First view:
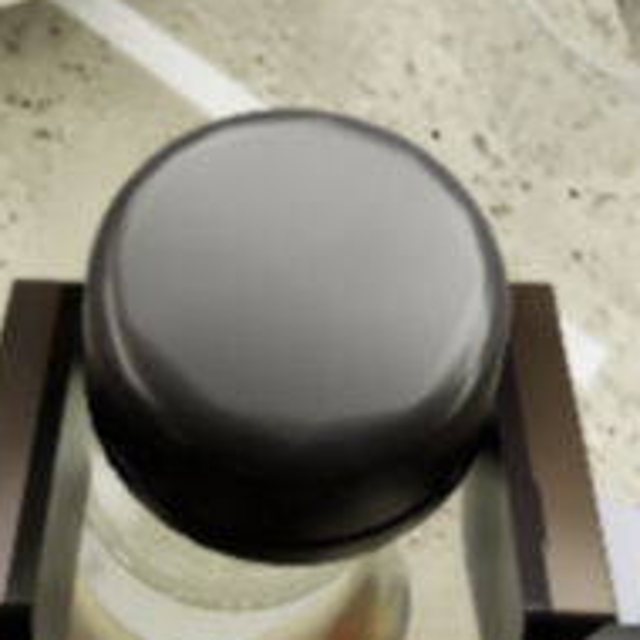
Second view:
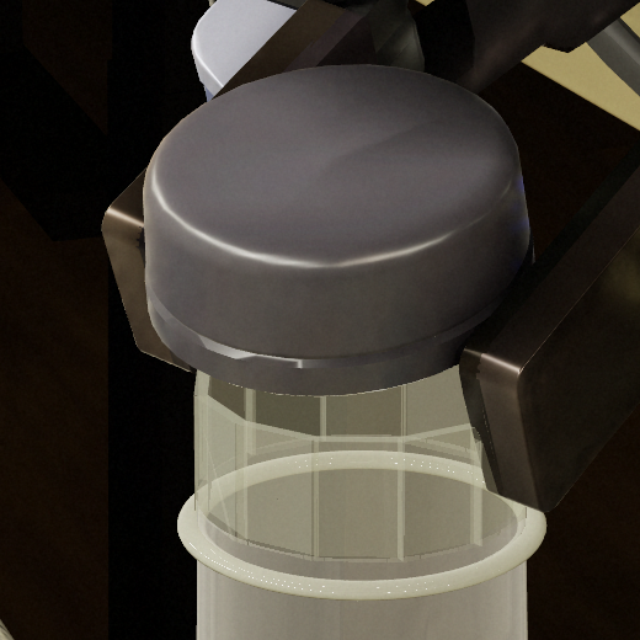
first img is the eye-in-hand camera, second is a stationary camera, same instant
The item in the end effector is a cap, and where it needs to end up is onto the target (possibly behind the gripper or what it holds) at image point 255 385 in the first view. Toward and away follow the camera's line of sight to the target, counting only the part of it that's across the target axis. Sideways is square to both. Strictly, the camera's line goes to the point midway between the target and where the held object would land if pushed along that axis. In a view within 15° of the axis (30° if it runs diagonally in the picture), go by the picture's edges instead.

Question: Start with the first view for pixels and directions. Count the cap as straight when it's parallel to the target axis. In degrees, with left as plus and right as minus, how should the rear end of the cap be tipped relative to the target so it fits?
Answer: -9°
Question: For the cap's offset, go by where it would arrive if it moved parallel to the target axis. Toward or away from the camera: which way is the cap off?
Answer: Away from the camera
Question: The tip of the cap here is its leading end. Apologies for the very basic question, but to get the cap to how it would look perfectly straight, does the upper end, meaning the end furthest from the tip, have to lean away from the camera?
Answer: No
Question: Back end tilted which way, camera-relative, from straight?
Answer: Away from the camera.
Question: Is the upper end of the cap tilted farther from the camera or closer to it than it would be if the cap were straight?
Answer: farther
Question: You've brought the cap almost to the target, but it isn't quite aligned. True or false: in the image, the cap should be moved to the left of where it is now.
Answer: True
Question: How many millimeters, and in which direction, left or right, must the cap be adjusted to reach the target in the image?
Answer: 2 mm, left
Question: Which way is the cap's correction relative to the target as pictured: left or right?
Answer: Left
